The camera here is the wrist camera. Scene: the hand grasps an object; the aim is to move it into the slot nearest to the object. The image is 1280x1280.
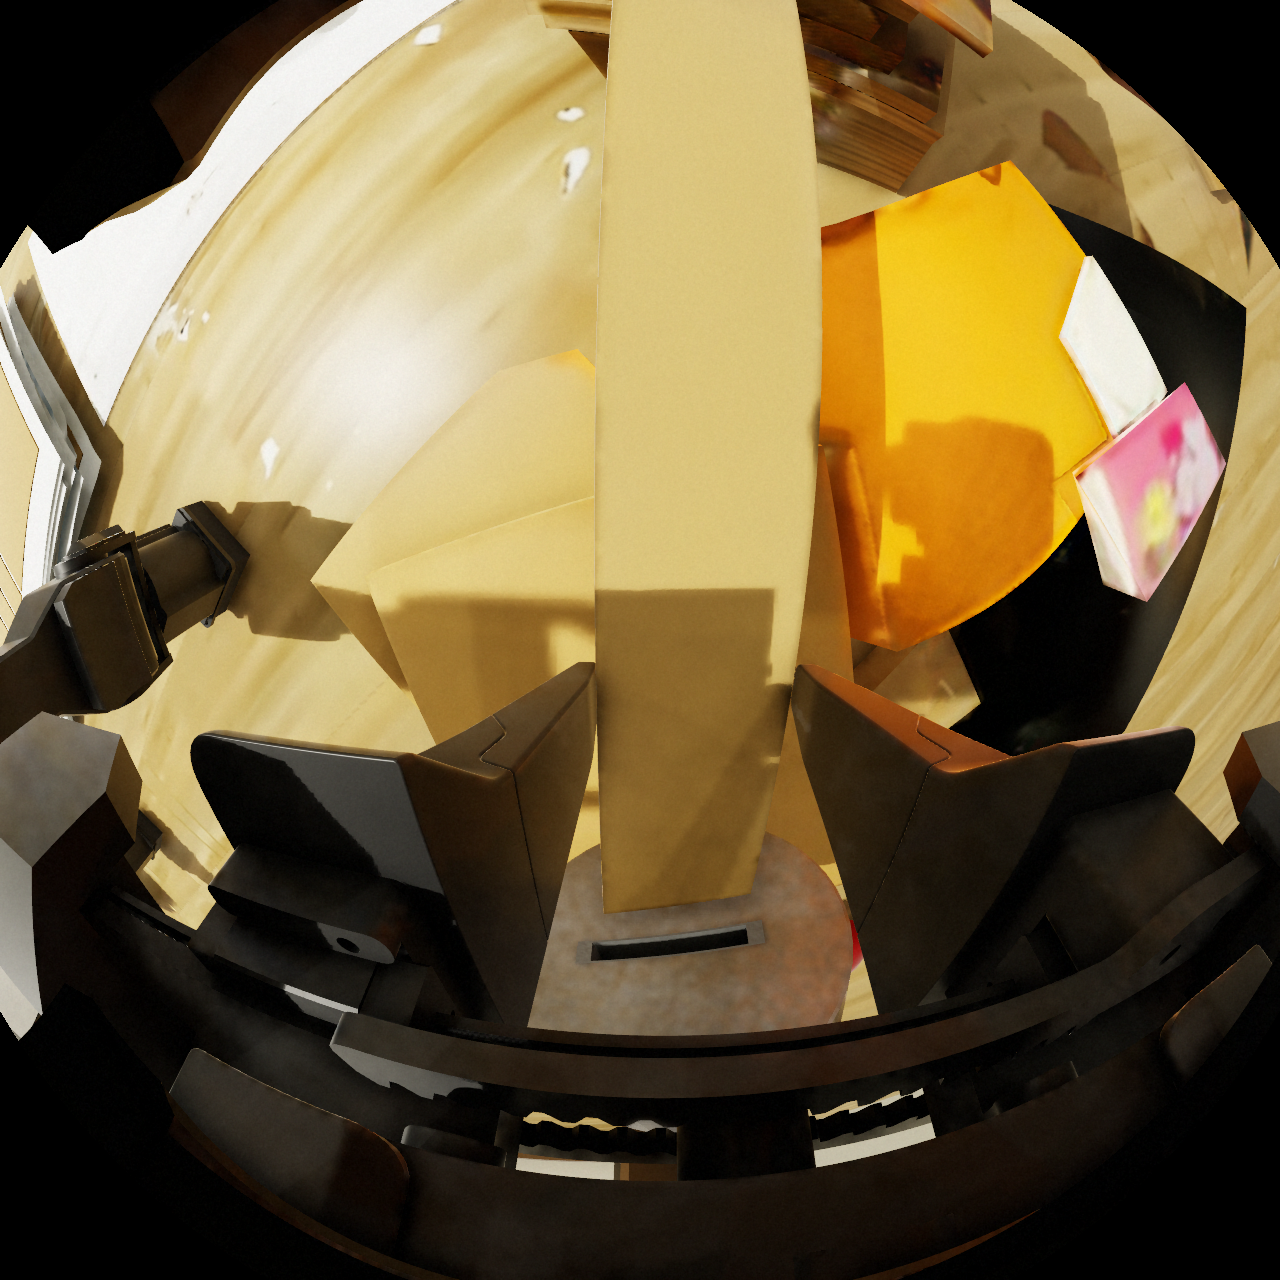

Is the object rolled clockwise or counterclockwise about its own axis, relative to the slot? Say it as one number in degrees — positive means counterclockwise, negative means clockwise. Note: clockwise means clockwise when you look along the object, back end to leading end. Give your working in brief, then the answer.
Across its leading end, its midline runs from (603, 911) to (748, 893)
Matched to the slot, that would run from (603, 901) to (751, 903)
So it's rolled about 10° counterclockwise
=> +10

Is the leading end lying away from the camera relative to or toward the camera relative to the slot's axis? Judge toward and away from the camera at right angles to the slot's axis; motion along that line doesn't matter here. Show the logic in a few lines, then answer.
Leading end at (678, 904), slot at (667, 945)
Gap along the axis ≈ 14.0 mm
Pushed straight in, it lands at (685, 927)
Its miss has a component of 10.7 px away from the camera
Scale that way ≈ 2.57 px/mm
Offset = 10.7 / 2.57 = 4.2 mm
=> Away

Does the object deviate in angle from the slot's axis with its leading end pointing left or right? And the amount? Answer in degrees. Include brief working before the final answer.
Leading end at (678, 904)
50 mm back along its center line: (692, 774)
If it were straight, that would be at (639, 784)
The difference has a component of 53.7 px right
At about 4.24 px/mm, that's 53.7 / 4.24 = 12.7 mm
Its back end leans asin(12.7 / 50) = 15° that way, so its leading end points left
=> 15° left

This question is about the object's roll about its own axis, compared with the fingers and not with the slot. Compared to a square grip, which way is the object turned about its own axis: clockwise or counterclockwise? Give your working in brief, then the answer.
Across its leading end, its midline runs from (603, 911) to (748, 893)
Square in the fingers, that would run from (603, 901) to (751, 903)
So it's rolled about 10° counterclockwise
=> Counterclockwise
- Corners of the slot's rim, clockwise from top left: (592, 942), (745, 924), (748, 943), (590, 961)
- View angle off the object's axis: 38°
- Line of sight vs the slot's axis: 32°
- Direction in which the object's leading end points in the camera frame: [-0.02, 0.92, 0.38]
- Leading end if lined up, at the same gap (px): (658, 922)
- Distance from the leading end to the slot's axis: 8.3 mm
